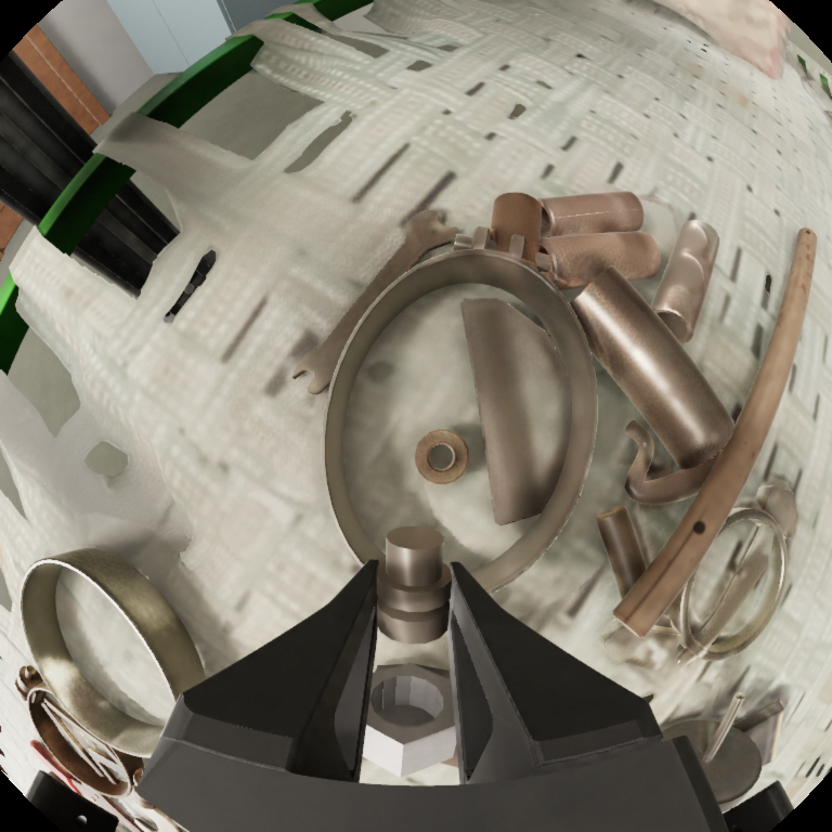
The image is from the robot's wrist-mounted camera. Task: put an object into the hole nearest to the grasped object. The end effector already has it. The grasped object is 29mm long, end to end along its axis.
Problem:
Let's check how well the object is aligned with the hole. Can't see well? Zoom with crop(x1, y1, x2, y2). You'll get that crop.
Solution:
crop(290, 470, 590, 770)
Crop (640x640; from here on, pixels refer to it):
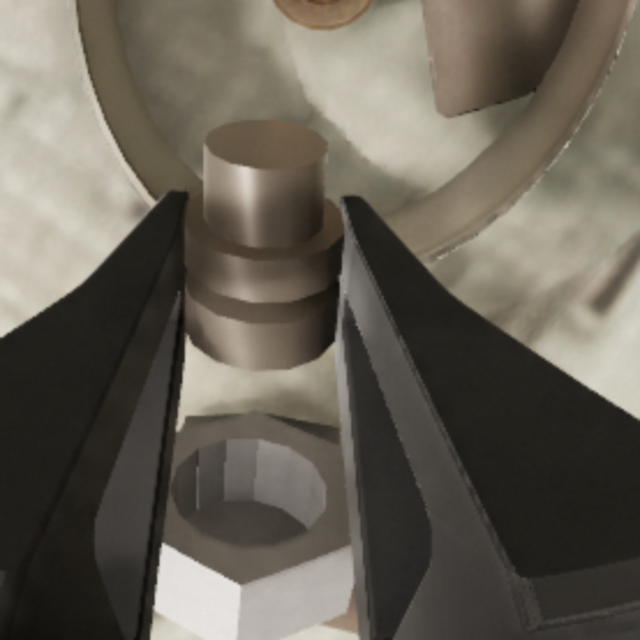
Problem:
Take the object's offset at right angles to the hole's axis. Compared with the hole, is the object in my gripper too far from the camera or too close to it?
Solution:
It's too far from the camera.
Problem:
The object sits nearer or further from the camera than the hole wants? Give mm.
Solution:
Further, 4.2 mm.
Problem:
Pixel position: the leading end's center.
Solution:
[260, 324]
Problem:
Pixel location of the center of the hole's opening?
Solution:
[248, 489]
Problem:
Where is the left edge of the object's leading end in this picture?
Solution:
[183, 318]
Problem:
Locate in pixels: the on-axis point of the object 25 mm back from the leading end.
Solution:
[267, 172]
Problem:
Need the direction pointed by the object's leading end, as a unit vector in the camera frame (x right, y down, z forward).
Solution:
[-0.04, 0.99, 0.10]
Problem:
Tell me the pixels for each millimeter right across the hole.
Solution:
6.4
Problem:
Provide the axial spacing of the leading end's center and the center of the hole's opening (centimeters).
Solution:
3.27 cm
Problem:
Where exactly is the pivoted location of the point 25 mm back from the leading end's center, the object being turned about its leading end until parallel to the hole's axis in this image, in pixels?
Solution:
[271, 173]
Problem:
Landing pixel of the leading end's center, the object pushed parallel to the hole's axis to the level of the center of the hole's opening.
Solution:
[249, 471]
